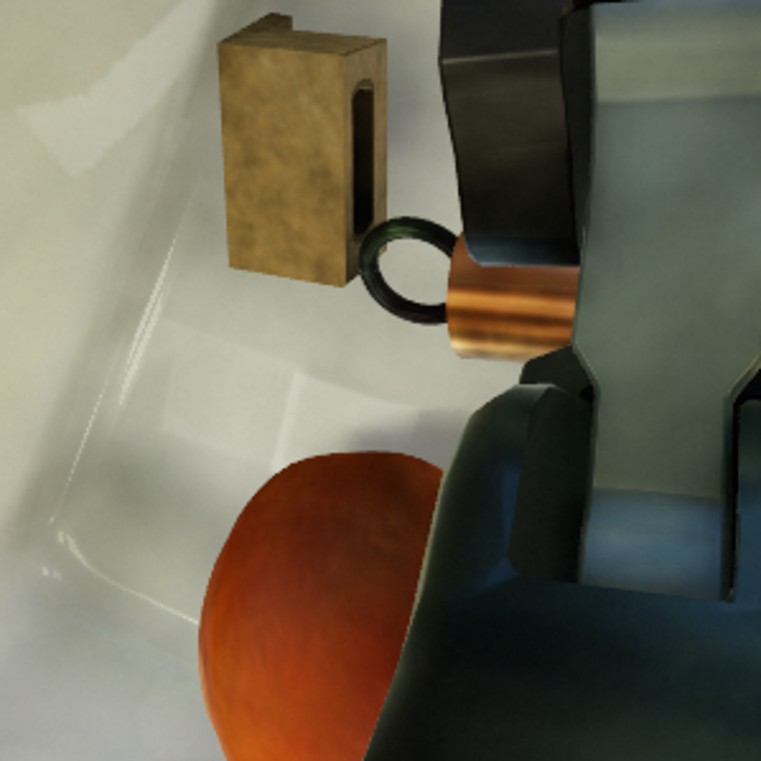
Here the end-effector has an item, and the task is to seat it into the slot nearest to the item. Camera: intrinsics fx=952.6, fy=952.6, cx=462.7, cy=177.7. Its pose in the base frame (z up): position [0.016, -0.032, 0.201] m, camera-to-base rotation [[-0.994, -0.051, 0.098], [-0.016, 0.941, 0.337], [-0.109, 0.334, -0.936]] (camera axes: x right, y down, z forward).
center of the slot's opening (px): (363, 161)
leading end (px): (358, 268)
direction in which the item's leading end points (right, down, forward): [-0.95, -0.03, 0.31]
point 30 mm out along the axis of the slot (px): (516, 182)
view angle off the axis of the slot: 66 deg
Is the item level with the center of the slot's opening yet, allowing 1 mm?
yes
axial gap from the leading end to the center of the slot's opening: 1 mm
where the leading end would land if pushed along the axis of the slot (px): (354, 267)
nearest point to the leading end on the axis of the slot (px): (367, 162)
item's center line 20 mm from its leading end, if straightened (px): (458, 285)
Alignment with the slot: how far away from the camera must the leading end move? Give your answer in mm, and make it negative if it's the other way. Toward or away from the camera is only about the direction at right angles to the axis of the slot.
-4
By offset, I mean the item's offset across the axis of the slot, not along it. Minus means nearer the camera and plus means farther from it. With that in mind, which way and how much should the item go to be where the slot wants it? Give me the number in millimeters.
-4 mm
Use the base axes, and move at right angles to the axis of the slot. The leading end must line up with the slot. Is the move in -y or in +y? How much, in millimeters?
20 mm -y
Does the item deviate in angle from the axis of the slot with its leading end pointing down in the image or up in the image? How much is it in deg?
5 deg down
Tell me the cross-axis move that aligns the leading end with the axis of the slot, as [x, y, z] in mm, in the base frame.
[-1.1, -19.8, -4.5]
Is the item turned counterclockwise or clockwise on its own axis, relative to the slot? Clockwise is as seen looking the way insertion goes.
counterclockwise
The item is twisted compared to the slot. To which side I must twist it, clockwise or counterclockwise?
Clockwise
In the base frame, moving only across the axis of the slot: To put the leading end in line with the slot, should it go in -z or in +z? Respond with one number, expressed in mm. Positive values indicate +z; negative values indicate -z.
-5
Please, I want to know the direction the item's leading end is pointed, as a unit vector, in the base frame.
[0.98, 0.09, -0.19]
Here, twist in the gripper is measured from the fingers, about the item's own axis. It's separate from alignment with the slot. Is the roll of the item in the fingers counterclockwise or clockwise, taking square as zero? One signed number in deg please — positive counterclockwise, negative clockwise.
12
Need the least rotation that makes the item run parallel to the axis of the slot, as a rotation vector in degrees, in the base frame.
[-1, 2, -5]
